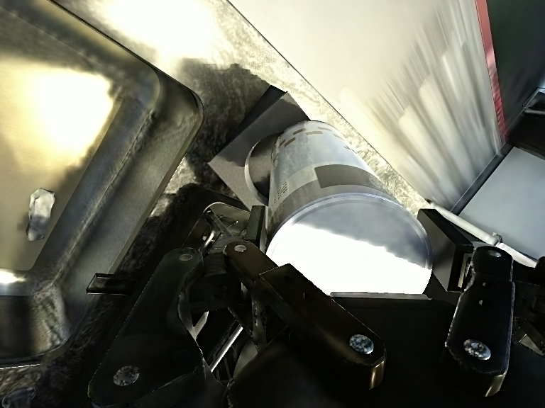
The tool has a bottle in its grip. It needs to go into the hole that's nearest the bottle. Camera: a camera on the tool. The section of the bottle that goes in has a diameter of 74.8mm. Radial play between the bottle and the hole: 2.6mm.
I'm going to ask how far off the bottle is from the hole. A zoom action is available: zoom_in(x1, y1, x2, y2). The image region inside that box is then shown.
zoom_in(200, 60, 460, 320)
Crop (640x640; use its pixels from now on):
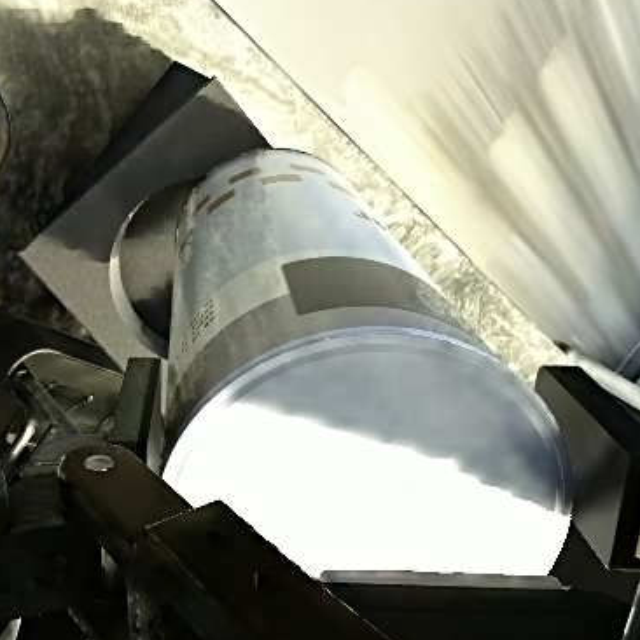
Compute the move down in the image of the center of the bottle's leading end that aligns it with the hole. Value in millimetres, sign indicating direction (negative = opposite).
15.6
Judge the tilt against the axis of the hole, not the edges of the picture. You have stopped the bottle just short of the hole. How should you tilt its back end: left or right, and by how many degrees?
Left, 3°
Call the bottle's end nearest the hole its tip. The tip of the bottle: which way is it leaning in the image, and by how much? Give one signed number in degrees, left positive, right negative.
3°
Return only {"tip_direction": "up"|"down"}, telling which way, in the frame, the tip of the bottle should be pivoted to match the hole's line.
{"tip_direction": "down"}
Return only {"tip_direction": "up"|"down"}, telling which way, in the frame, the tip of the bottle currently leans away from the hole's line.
{"tip_direction": "up"}
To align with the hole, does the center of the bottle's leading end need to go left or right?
left
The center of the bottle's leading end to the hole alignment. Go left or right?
left
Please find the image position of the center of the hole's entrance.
(204, 276)
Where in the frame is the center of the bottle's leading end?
(271, 245)
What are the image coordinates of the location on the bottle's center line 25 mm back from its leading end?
(277, 265)
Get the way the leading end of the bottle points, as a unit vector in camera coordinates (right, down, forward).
[0.01, -0.41, 0.91]
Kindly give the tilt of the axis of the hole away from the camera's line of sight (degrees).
11
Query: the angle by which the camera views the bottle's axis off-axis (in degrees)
17
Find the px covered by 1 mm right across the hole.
2.4
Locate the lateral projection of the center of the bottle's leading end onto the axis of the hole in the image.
(202, 284)
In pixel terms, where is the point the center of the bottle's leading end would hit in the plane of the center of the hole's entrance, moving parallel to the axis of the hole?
(269, 239)
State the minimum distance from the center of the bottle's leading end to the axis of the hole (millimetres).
30.5
